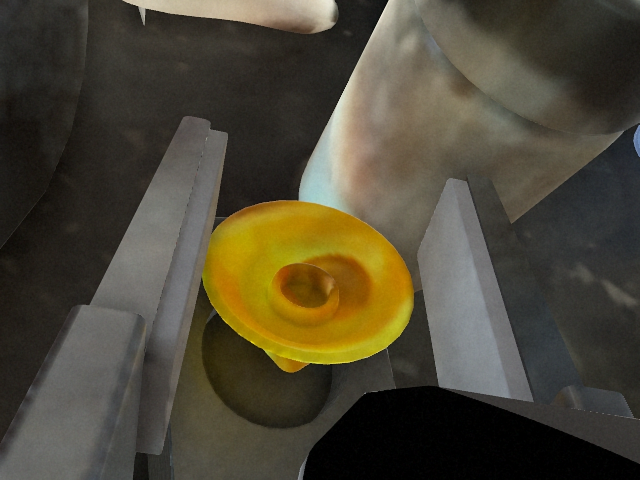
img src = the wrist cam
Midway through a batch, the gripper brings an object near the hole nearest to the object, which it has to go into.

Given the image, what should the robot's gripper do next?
Swing the object's back end 5° to the right and 18° toward the bottom of the picture, pivoting on its leading end. Shift the object 2.2 mm toward the bottom of the picture. Then push it straight in.
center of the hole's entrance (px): [278, 350]
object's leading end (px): [291, 332]
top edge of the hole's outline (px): [280, 280]
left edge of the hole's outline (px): [201, 342]
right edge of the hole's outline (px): [350, 358]
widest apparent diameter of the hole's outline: 154 px
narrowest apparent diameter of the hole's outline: 142 px
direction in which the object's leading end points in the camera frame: [-0.22, 0.71, 0.67]
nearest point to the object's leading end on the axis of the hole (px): [285, 342]
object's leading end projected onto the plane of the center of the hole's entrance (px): [285, 340]
